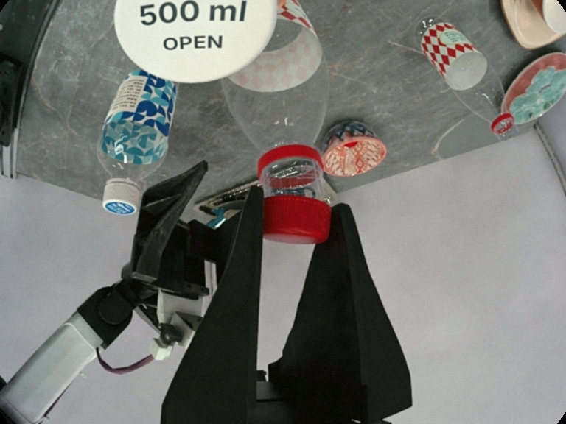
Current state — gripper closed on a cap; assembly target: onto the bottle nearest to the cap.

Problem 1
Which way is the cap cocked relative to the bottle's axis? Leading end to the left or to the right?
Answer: right
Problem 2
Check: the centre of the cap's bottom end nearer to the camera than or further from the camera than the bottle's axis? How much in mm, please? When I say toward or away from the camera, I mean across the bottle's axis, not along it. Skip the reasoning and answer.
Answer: 2.1 mm nearer
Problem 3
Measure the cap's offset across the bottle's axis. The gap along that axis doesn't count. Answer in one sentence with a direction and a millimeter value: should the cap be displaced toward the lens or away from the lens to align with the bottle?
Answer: It should be displaced 2.1 mm away from the lens.
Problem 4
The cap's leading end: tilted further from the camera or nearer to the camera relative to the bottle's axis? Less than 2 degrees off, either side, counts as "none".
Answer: nearer
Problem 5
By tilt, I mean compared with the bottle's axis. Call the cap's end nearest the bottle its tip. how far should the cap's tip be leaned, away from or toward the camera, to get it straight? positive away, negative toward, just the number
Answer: +4°
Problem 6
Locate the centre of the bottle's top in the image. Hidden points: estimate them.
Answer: (295, 199)
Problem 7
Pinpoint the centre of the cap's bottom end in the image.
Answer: (294, 207)
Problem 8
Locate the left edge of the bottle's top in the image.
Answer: (265, 204)
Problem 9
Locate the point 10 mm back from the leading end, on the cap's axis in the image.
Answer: (292, 232)
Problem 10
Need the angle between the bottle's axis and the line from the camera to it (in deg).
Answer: 67
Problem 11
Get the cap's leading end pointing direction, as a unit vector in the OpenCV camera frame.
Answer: [0.09, -0.96, 0.26]
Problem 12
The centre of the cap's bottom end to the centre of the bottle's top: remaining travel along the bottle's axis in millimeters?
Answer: 4.1 mm
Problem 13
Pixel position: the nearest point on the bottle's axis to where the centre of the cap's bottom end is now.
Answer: (296, 208)
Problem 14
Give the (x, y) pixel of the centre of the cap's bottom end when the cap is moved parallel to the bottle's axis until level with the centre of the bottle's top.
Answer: (292, 197)
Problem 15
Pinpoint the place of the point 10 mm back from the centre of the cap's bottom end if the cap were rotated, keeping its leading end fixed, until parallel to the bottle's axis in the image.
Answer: (297, 231)
